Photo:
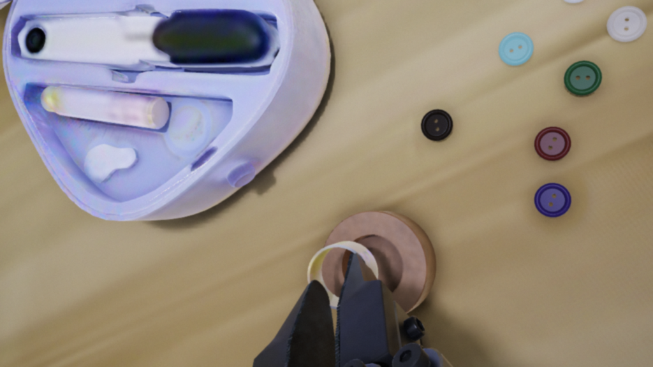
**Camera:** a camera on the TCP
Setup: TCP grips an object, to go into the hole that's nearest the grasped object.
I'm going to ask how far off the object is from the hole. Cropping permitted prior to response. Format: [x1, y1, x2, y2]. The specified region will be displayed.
[280, 180, 420, 320]
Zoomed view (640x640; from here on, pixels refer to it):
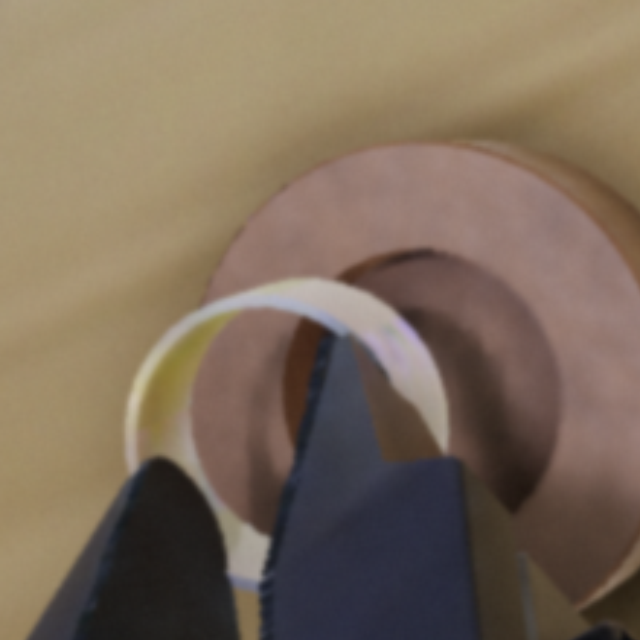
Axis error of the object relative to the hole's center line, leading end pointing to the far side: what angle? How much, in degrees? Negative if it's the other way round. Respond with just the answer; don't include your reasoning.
+3
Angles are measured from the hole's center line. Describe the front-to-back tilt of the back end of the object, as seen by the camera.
Leaning toward the camera
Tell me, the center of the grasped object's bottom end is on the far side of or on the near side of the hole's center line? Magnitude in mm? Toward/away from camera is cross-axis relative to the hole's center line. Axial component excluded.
Far side, 1.7 mm
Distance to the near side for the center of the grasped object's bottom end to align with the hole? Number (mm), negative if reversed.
+1.7
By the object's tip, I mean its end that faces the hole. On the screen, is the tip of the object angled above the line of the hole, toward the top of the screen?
Yes
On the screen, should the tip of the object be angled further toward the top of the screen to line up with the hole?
No
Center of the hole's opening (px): (419, 396)
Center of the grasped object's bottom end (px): (311, 419)
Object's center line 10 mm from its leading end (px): (267, 442)
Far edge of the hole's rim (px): (287, 430)
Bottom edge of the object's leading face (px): (350, 557)
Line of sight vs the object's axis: 19°
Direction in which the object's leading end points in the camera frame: [0.32, 0.00, 0.95]
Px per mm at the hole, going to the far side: 12.5
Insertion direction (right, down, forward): [0.38, 0.05, 0.92]
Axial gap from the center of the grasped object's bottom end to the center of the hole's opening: 18.8 mm
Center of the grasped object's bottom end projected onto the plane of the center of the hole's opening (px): (397, 397)
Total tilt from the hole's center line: 5°
